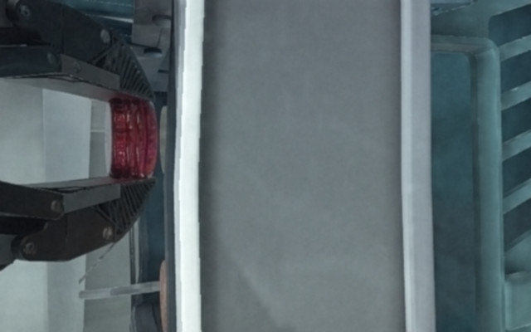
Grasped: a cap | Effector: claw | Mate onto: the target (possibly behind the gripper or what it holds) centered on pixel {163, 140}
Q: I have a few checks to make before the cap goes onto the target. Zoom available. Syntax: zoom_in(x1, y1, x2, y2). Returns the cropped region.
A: zoom_in(70, 40, 210, 180)
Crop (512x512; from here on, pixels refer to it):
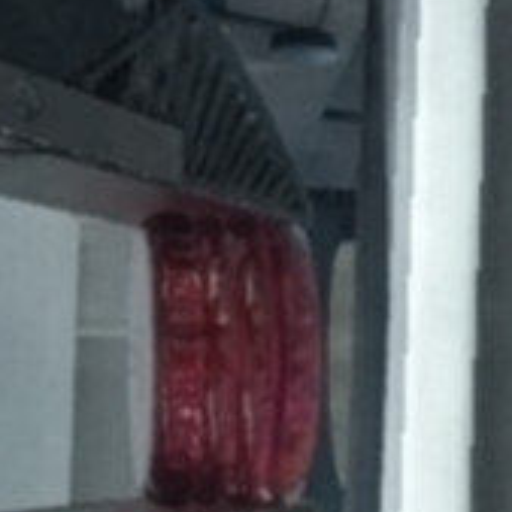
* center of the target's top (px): [341, 365]
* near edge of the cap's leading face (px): [327, 364]
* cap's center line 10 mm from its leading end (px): [214, 362]
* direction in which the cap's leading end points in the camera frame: [0.87, -0.01, 0.49]
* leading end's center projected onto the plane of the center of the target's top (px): [341, 364]
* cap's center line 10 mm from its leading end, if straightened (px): [213, 363]
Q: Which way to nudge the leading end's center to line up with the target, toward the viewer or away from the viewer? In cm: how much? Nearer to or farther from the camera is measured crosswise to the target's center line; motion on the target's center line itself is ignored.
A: Can't tell exactly from this view: probably between 1.00 cm toward and 0.50 cm away. I'd look again from closer, or from another side.
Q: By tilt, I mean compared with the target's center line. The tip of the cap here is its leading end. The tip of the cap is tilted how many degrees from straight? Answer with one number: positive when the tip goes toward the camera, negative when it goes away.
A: -7°
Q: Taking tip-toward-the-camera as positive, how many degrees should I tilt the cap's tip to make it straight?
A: 7 degrees
